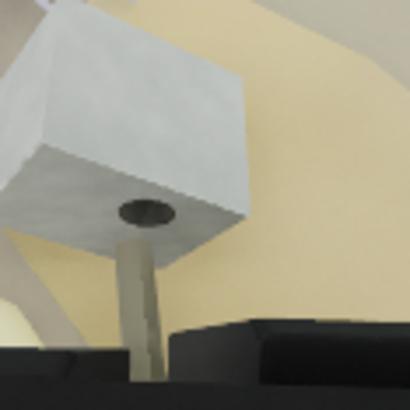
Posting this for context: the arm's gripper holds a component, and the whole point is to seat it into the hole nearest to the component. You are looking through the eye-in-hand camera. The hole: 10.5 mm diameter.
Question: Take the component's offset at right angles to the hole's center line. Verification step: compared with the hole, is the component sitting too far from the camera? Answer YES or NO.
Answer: YES

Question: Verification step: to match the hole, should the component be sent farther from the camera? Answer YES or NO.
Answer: NO

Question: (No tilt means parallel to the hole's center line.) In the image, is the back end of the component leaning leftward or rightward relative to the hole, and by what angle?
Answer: Rightward, 7°

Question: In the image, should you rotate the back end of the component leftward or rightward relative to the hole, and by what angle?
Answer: Leftward, 7°

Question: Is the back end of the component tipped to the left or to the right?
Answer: right

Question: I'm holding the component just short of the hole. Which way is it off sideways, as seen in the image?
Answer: Left.

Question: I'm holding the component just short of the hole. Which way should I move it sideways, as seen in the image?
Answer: Right.
